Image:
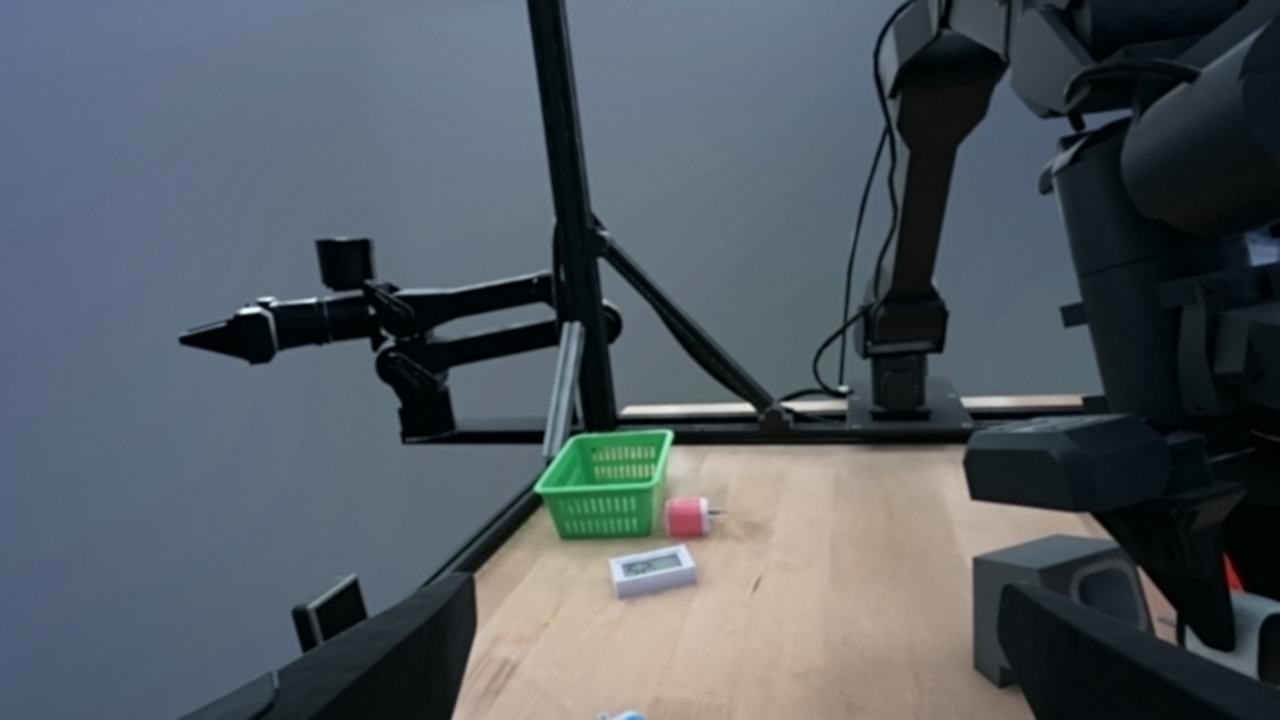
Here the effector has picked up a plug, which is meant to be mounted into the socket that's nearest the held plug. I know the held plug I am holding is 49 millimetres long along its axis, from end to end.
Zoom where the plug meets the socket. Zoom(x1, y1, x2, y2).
zoom(960, 400, 1280, 720)
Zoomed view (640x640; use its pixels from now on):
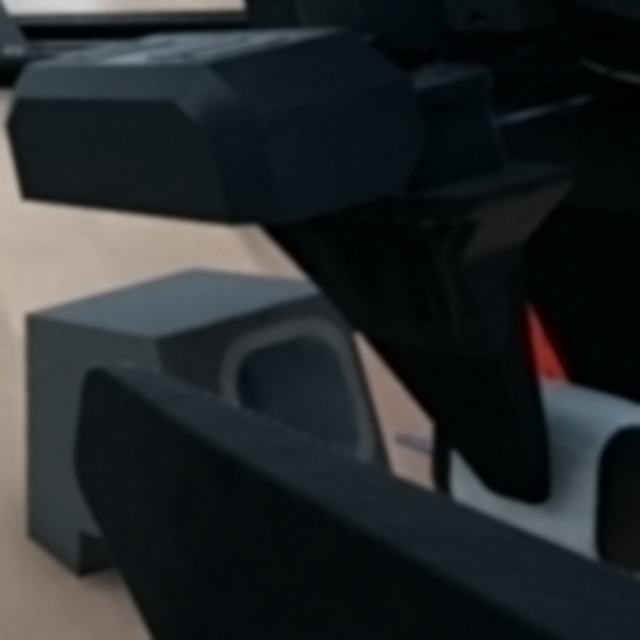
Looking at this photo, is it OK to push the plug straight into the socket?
No. Tilt the plug's rear end 9° up in the image and 4° toward the camera, pivoting on its leading end. Shift the plug 5.1 mm down in the image and 2.2 mm away from the camera. Then push it straight in.
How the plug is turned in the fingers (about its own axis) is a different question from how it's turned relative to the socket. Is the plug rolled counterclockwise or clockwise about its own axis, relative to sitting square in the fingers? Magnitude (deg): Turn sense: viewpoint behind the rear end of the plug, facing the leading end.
Clockwise, 13°
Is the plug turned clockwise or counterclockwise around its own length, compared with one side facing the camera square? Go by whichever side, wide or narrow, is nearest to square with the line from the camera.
Counterclockwise
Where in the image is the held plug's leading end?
(402,408)
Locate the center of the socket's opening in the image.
(298,409)
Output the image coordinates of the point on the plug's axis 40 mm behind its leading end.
(605,482)
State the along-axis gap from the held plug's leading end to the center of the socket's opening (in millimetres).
28.4 mm
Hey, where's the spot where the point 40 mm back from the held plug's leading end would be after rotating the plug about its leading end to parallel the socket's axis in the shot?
(596,448)
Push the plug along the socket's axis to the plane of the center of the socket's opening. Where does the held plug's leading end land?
(291,386)
